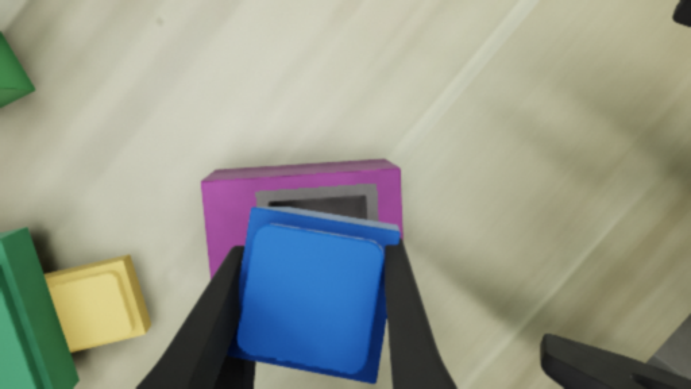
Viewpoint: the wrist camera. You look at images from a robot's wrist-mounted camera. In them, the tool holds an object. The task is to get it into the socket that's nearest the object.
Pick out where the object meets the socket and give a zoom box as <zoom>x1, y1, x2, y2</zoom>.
<zoom>150, 59, 480, 389</zoom>
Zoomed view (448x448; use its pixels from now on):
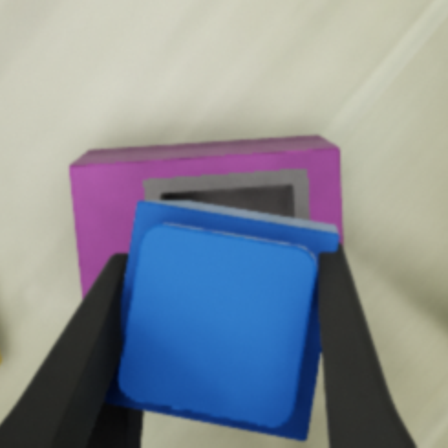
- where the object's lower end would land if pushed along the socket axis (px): (237, 241)
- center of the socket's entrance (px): (231, 253)
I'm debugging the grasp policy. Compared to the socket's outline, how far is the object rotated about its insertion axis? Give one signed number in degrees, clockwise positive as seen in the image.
12°
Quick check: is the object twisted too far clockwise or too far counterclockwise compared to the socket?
clockwise
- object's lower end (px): (248, 288)
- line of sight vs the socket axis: 15 degrees
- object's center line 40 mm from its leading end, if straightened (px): (265, 370)
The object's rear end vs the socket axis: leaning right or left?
left
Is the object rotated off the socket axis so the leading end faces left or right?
right
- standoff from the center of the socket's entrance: 40.2 mm
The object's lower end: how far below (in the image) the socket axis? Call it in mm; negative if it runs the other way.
-3.2
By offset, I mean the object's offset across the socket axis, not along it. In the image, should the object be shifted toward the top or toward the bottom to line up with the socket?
Toward the bottom
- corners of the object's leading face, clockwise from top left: (185, 199), (337, 225), (312, 379), (160, 351)
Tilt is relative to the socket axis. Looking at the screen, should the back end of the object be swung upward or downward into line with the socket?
downward
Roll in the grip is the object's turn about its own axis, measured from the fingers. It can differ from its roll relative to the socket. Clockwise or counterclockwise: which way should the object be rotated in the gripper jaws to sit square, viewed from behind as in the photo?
Counterclockwise
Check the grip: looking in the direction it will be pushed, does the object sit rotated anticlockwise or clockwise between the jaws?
It sits rotated clockwise between the jaws.
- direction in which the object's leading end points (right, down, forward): [0.09, 0.02, 1.00]
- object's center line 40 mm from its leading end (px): (218, 321)
